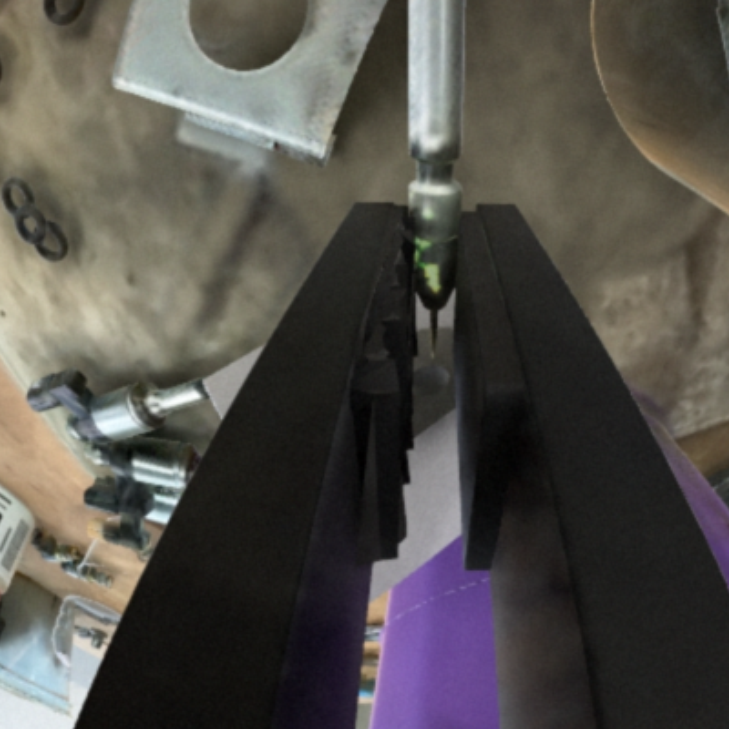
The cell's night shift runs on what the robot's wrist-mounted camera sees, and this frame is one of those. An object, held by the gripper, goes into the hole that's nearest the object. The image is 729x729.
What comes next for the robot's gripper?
Swing the object's tail end 12° left, pivoting on its leading end. Move the object 2.1 mm left and 1.8 mm towards the camera. Then slide it straight in.
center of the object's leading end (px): (433, 359)
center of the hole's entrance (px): (427, 380)
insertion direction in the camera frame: [0.22, 0.84, 0.50]
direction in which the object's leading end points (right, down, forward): [0.00, 0.86, 0.50]
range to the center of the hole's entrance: 8.8 cm
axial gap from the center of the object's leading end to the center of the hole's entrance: 3.0 mm
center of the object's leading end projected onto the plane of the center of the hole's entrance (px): (436, 371)
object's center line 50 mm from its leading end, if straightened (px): (358, 79)
